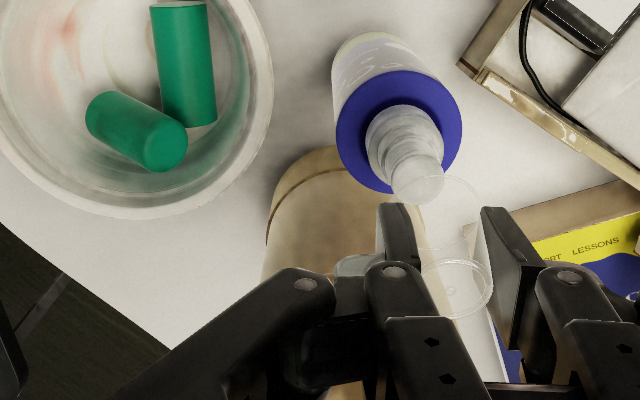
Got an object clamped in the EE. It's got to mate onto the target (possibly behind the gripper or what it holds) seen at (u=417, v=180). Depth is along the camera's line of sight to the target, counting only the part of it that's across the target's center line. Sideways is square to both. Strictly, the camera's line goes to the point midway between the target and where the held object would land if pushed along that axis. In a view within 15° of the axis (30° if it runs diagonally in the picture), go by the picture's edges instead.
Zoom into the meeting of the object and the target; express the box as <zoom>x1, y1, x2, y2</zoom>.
<zoom>300, 120, 520, 340</zoom>
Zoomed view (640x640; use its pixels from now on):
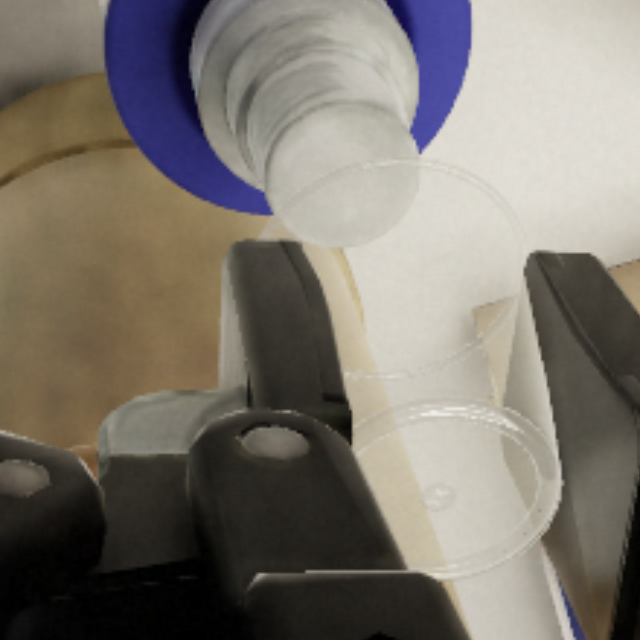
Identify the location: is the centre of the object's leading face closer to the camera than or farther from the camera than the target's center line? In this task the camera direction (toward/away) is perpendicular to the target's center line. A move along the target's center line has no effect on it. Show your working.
Leading end at (388, 270), target at (342, 176)
Gap along the axis ≈ 20.5 mm
Pushed straight on, it lands at (357, 197)
Its miss has a component of 24.5 px farther from the camera
Scale that way ≈ 8.37 px/mm
Offset = 24.5 / 8.37 = 2.9 mm
Answer: farther
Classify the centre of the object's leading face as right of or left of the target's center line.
right
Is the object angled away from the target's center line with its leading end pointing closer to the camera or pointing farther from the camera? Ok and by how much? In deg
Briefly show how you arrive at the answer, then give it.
If it were straight, the object would be seen about 25° from end-on
It's seen about 37° from end-on
Its rear end leans 37 - 25 = 12° farther from the camera, so its leading end points closer to the camera
Answer: 12 degrees closer
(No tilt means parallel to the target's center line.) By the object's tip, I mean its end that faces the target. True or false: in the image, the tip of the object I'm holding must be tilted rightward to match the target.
False
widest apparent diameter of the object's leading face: 279 px
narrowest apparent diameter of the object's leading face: 219 px
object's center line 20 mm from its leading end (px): (416, 399)
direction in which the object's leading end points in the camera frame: [0.02, -0.57, 0.82]
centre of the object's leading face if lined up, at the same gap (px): (371, 248)
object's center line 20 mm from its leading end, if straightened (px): (424, 359)
